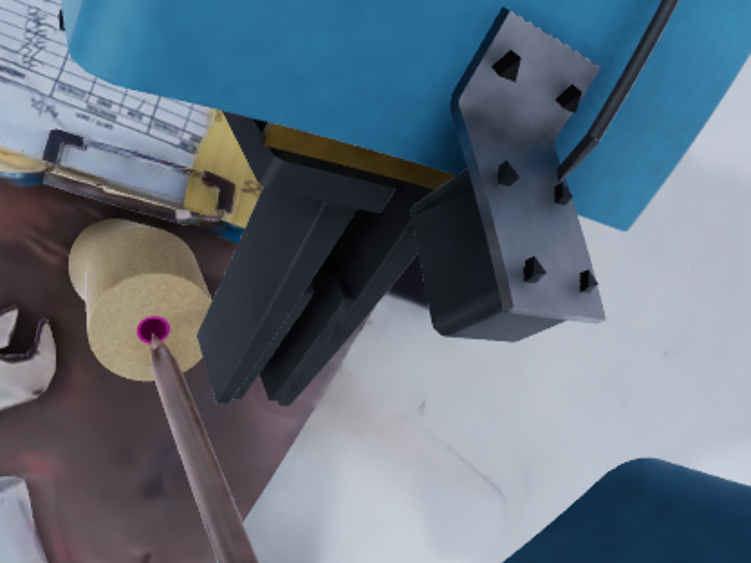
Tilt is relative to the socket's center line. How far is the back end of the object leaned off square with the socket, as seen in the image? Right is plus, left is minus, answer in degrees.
4.3°

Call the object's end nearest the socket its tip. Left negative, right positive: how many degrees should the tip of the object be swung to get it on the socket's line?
4.3°
